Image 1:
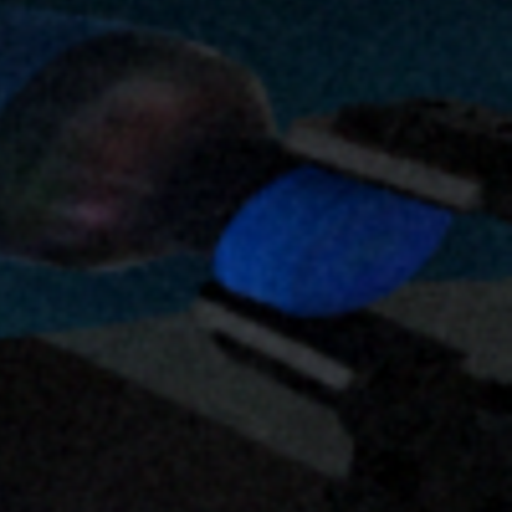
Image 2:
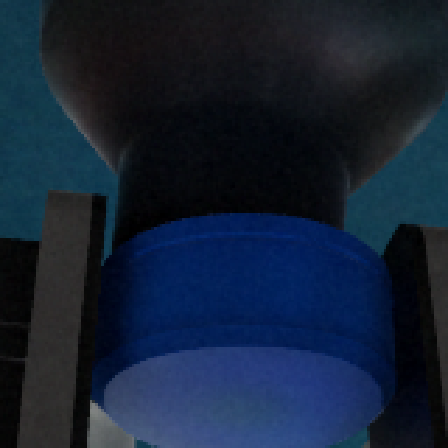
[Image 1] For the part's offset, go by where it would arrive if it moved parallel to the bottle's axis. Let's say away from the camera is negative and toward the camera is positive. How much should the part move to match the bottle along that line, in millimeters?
+2.9 mm

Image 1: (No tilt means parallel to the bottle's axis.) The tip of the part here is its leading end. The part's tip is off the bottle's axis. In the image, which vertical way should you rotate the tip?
Down

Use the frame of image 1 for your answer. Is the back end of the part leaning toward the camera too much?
No

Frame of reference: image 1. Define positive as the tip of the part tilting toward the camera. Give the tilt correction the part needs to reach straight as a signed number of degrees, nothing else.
-2.9

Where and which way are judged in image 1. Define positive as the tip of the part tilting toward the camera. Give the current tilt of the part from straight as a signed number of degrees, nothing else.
2.9

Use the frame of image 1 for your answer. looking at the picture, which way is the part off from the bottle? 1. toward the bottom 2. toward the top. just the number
1

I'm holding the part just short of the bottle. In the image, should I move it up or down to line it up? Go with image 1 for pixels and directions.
up

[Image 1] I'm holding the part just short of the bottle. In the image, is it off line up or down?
down
